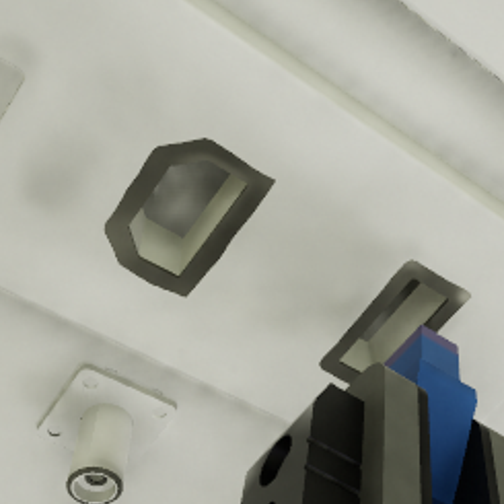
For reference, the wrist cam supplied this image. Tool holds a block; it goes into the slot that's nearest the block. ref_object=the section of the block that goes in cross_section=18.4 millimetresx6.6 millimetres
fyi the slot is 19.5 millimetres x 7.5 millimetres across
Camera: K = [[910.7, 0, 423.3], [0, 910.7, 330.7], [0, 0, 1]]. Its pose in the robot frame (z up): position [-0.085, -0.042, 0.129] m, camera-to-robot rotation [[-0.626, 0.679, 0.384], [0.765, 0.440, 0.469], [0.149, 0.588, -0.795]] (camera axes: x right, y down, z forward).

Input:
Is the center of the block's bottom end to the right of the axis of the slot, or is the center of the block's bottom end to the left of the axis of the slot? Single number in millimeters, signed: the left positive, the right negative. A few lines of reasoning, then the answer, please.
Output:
Leading end at [401, 374], slot at [392, 331]
Gap along the axis ≈ 13.2 mm
Pushed straight in, it lands at [390, 321]
Its miss has a component of 0.5 px to the left
Scale that way ≈ 6.39 px/mm
Offset = 0.5 / 6.39 = 0.1 mm
Answer: +0.1

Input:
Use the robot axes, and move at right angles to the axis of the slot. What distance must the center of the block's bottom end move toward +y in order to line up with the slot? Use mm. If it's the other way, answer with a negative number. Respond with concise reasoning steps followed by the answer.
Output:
Move to the right ≈ 0.1 mm, along [-0.74, 0.68, 0.00]
Move further from the camera ≈ 2.0 mm, along [0.68, 0.74, 0.00]
y: 0.1 × 0.68 + 2.0 × 0.74 = 1.5 mm
Answer: +1.5

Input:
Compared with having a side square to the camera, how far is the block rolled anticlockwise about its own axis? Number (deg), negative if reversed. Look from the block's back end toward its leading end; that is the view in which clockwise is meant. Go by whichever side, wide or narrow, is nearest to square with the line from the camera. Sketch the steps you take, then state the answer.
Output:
Across its leading end, its midline runs from [382, 364] to [419, 384]
Square to the camera, that would run from [378, 374] to [423, 374]
So it's rolled about 36° clockwise
Answer: -36

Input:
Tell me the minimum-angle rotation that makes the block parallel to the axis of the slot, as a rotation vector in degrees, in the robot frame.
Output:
[-5, -7, 0]

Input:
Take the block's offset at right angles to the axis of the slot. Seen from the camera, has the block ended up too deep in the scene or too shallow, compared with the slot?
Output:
Too shallow

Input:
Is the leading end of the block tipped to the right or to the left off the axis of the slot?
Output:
Right

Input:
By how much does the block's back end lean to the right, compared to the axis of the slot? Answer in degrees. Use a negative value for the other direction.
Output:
-8

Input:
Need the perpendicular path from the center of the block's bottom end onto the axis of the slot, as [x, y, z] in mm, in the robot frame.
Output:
[1.3, 1.5, 0.0]
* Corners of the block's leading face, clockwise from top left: [421, 323], [458, 345], [382, 421], [346, 402]
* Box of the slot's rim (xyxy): [341, 280, 443, 378]
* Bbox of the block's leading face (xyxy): [346, 323, 458, 421]
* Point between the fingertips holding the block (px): [400, 481]
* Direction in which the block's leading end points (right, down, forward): [-0.01, -0.62, 0.78]
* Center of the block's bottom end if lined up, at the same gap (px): [403, 384]
